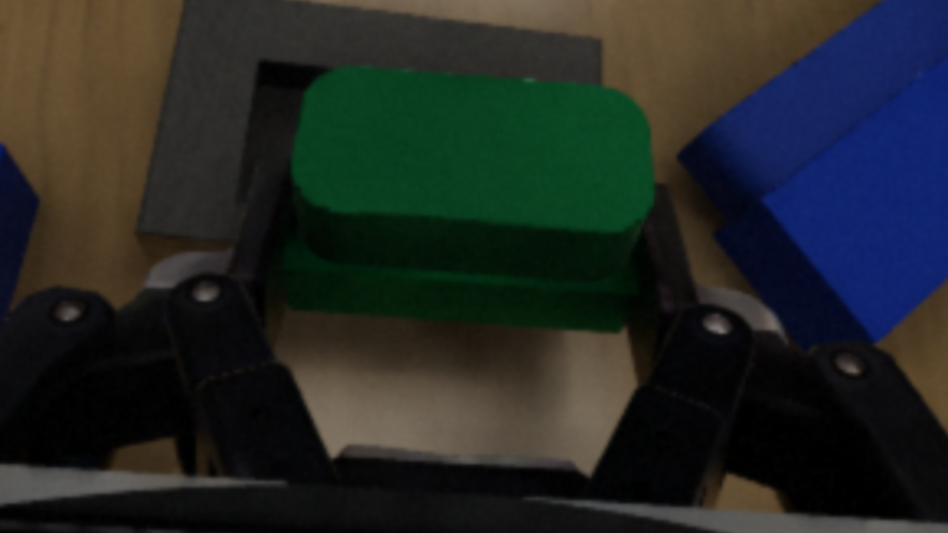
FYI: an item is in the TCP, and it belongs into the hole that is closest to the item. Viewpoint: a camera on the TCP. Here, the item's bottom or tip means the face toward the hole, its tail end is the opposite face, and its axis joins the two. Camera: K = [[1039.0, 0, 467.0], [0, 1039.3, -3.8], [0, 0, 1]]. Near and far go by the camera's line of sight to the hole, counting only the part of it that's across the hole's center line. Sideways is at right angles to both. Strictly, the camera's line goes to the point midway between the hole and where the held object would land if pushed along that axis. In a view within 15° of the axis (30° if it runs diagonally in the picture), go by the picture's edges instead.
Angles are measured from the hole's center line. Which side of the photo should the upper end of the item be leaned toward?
The right.

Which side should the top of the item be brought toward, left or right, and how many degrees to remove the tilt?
Right, 9°

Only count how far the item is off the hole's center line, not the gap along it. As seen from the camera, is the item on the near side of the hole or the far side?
near

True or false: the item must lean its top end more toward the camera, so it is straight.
True

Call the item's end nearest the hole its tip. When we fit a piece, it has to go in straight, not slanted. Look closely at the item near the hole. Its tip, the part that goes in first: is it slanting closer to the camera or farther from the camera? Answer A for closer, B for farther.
A

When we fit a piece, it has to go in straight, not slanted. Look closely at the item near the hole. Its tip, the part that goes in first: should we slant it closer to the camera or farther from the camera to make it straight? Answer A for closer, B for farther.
B

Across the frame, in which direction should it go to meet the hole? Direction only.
left
